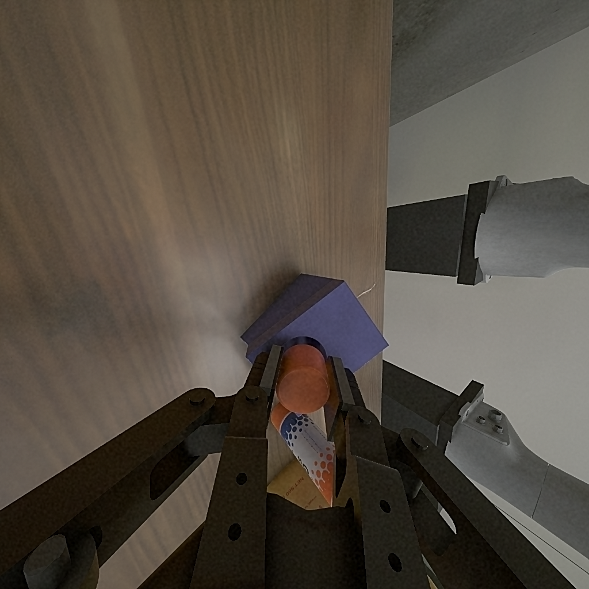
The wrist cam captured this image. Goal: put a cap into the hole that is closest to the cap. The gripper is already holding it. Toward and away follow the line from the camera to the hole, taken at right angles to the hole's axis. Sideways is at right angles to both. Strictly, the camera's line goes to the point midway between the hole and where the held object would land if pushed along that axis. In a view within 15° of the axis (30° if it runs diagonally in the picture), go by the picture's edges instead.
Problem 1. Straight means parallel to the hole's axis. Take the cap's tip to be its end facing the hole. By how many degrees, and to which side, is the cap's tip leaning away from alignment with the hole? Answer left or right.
11 degrees, right
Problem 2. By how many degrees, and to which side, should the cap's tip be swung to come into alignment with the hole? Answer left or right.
11 degrees, left
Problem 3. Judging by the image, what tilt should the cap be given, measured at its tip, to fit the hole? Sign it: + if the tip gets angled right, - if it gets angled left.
-11°
